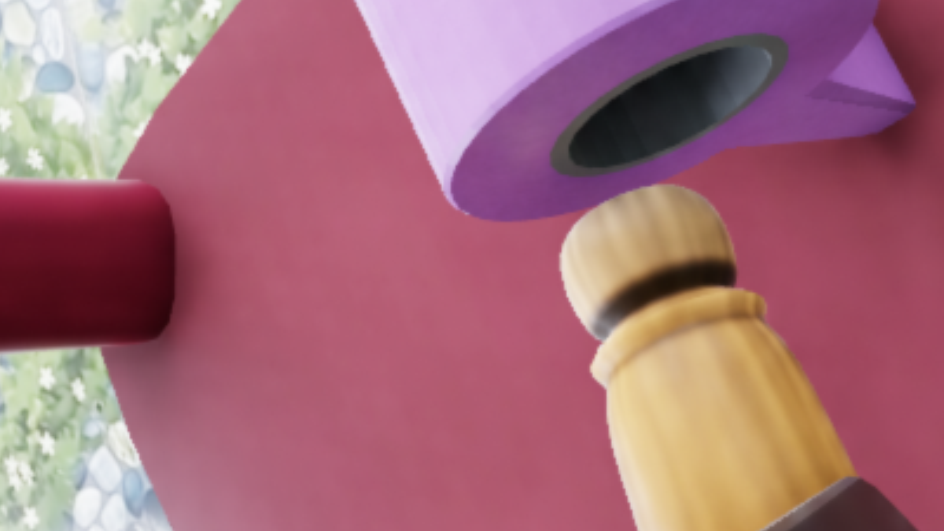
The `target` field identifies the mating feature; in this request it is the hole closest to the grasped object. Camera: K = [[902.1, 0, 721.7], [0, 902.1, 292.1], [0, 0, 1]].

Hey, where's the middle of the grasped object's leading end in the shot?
[632, 224]

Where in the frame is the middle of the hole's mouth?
[671, 111]

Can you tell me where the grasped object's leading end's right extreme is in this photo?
[703, 192]

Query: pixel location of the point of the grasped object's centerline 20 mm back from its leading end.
[699, 387]

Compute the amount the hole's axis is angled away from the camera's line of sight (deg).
71.6

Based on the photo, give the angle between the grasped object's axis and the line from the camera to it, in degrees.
62.6

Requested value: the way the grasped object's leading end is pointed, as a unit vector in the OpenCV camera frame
[-0.38, -0.85, 0.36]

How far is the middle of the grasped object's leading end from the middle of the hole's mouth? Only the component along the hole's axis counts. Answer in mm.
8.2 mm

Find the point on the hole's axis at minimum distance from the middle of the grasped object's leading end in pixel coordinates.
[705, 178]

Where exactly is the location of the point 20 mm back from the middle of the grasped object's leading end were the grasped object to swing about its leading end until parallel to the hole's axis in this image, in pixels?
[712, 389]

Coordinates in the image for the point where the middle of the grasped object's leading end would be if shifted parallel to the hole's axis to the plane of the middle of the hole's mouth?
[599, 158]

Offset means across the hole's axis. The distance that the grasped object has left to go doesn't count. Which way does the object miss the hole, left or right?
left

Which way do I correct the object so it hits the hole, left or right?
right

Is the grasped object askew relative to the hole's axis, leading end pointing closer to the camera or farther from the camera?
farther

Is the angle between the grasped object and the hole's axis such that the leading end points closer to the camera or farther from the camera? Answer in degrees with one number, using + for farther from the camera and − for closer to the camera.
+14.4

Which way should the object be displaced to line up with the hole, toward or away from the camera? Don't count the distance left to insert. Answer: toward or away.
toward

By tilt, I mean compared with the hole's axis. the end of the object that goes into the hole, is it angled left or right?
right

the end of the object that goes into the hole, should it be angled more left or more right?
left
